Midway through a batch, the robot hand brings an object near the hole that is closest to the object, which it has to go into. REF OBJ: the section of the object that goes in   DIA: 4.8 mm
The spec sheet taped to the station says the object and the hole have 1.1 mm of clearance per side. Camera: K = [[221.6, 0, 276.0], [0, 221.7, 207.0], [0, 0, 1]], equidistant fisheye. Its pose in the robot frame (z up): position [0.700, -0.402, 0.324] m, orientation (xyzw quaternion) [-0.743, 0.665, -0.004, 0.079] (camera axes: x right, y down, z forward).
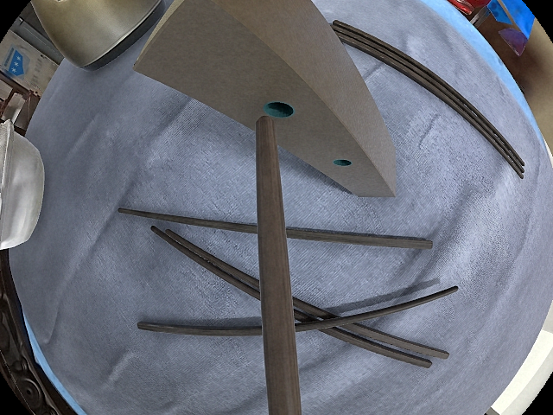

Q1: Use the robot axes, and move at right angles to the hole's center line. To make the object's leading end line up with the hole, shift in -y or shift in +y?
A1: -y

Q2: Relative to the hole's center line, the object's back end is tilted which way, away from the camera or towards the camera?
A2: towards

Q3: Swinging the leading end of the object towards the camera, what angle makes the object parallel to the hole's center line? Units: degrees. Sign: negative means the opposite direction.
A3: 21

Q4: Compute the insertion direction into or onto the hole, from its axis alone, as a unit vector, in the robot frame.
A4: [1.00, 0.00, 0.00]

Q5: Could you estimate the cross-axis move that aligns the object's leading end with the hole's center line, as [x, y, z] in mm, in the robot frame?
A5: [0.0, -2.9, -0.8]

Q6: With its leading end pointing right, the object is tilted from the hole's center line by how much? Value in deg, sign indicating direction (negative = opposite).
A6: -8

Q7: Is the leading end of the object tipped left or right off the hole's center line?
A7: left

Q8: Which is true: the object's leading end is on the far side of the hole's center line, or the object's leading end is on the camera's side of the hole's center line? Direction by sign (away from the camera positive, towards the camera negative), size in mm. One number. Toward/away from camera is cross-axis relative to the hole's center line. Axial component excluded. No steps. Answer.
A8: 0
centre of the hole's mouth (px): [278, 110]
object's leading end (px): [264, 120]
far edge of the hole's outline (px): [277, 116]
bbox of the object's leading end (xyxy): [255, 113, 274, 127]
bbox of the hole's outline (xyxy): [264, 102, 293, 117]
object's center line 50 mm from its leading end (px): [281, 368]
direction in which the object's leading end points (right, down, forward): [-0.07, -0.90, 0.44]
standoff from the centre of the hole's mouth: 4 mm
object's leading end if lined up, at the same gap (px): [277, 122]
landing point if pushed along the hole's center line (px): [266, 107]
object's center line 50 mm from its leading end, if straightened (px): [238, 335]
